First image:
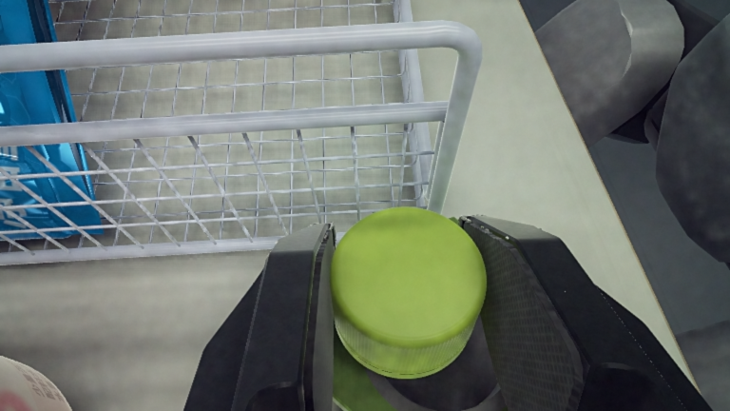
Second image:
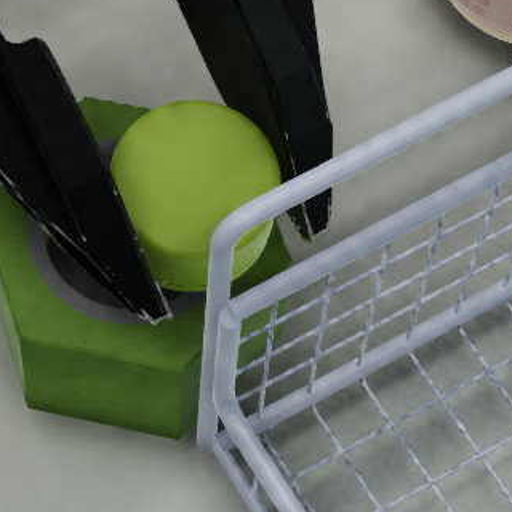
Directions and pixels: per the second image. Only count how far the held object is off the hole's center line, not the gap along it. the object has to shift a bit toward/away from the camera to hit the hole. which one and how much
toward, 0.7 mm

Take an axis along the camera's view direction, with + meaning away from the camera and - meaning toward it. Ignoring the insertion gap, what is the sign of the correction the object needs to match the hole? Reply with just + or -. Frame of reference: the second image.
-

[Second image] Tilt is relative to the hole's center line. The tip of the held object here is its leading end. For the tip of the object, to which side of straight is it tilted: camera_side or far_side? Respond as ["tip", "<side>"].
["tip", "far_side"]

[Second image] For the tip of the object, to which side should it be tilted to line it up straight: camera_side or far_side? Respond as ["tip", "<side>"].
["tip", "camera_side"]

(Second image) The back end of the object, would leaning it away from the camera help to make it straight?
Yes

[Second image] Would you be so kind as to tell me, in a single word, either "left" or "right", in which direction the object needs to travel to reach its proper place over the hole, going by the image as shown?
left

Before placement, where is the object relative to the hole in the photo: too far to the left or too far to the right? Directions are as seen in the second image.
It's too far to the right.

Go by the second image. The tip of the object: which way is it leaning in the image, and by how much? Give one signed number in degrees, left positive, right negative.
3.1°

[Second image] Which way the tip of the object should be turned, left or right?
It should be turned to the right.
